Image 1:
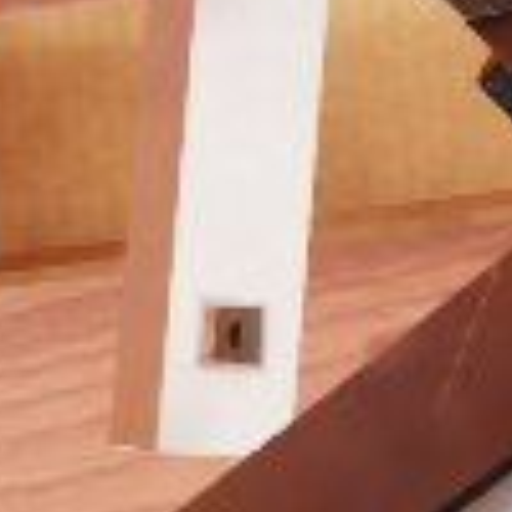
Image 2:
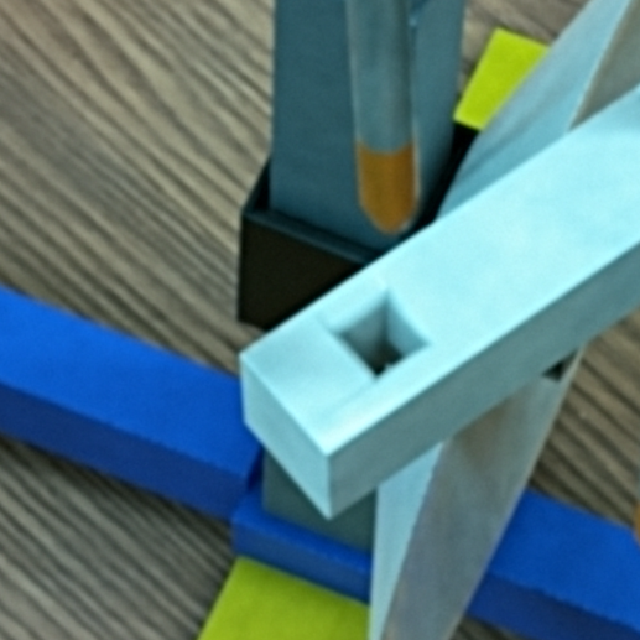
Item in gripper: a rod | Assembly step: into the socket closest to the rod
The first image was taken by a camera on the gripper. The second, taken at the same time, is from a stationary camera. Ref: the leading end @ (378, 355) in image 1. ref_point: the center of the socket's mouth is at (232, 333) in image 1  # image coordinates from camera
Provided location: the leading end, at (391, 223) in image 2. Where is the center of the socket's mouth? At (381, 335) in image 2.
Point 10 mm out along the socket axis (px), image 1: (272, 335)
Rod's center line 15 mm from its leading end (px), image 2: (385, 122)
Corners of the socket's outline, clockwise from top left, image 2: (335, 330), (387, 294), (428, 340), (375, 377)
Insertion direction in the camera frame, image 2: [0.00, 0.45, 0.89]
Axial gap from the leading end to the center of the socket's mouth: 28.0 mm
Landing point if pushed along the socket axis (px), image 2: (390, 364)
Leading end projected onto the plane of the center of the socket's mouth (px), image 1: (259, 347)

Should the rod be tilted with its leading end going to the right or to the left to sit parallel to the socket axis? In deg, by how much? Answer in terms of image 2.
2 degrees left

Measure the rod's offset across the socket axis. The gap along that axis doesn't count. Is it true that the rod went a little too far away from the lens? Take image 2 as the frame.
No

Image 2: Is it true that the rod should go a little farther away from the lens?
Yes

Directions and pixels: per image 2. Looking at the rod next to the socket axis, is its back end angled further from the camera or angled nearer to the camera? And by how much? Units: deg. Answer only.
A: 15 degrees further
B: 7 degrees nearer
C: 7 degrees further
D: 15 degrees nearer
C

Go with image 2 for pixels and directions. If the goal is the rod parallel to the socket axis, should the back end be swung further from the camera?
No

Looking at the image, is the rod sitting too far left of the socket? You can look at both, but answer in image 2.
No

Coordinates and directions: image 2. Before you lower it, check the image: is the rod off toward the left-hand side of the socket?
No
